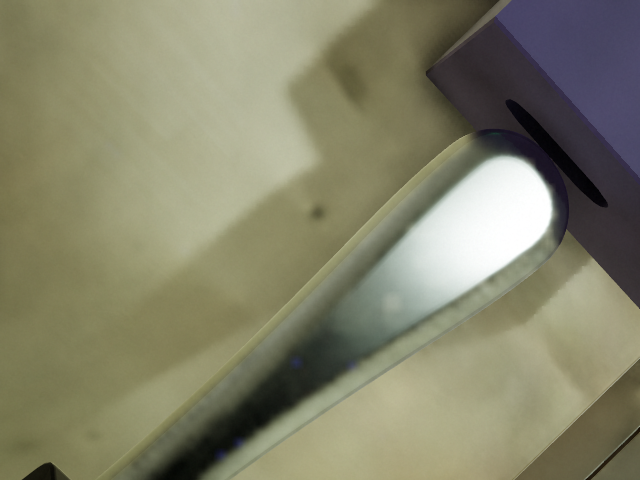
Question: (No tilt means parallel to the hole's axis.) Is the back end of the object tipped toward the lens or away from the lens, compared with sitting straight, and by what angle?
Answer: Toward the lens, 11.3°

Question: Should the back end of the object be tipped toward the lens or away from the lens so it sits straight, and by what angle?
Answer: Away from the lens, 11.3°

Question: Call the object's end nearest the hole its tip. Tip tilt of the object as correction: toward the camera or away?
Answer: As correction, the tip should be tilted 11.3° toward the camera.

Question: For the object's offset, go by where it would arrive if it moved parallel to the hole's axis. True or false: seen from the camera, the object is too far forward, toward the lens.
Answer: True

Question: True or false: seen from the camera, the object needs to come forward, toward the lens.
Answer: False

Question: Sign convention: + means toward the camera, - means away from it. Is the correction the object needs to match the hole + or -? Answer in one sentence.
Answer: The correction is -.

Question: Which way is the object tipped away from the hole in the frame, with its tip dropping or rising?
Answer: dropping

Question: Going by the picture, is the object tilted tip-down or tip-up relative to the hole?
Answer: tip-down
